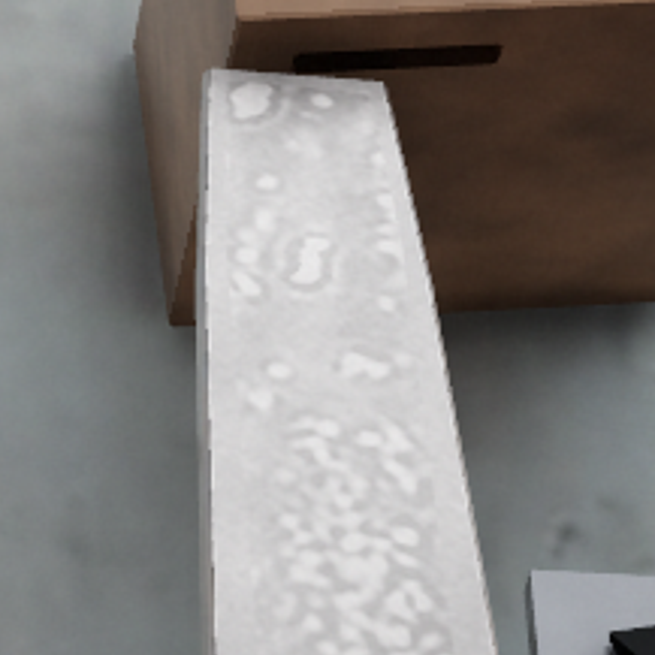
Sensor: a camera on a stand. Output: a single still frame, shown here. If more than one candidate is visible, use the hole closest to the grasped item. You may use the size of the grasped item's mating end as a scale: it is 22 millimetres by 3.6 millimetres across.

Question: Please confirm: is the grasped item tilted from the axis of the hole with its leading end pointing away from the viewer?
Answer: yes
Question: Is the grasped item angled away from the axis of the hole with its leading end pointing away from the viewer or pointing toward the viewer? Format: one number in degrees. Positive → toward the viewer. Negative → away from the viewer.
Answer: -18
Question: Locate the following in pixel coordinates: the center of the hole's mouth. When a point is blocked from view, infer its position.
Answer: (396, 58)
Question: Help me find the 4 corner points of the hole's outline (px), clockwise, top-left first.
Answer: (294, 53), (504, 43), (497, 64), (289, 74)
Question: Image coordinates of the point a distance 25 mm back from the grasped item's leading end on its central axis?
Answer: (311, 251)
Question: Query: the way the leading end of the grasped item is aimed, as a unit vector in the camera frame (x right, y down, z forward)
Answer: [0.00, -0.68, 0.73]
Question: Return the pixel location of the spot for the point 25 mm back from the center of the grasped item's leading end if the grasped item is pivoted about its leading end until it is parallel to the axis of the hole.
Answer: (325, 294)
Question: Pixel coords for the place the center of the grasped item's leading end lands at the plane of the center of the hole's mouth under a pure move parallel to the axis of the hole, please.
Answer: (289, 57)
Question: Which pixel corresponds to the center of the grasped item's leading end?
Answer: (294, 85)
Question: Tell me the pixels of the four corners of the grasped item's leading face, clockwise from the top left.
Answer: (203, 67), (388, 81), (383, 102), (199, 89)
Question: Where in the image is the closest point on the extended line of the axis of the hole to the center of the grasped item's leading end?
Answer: (401, 86)
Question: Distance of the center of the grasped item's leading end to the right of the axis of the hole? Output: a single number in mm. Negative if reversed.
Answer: -11
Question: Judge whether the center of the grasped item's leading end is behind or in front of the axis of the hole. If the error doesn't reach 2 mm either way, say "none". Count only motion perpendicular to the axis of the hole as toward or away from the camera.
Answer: in front
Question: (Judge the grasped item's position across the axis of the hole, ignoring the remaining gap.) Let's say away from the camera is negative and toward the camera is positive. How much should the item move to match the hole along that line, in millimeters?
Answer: -4 mm
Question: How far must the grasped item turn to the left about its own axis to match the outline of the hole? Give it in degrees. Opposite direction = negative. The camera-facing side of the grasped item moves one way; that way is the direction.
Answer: 4
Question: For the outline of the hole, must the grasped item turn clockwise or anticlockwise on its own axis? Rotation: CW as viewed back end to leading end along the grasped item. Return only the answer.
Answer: anticlockwise
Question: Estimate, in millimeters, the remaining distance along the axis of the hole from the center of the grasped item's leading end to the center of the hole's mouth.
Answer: 3 mm
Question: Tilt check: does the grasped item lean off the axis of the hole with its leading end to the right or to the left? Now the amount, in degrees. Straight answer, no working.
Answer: 2° right
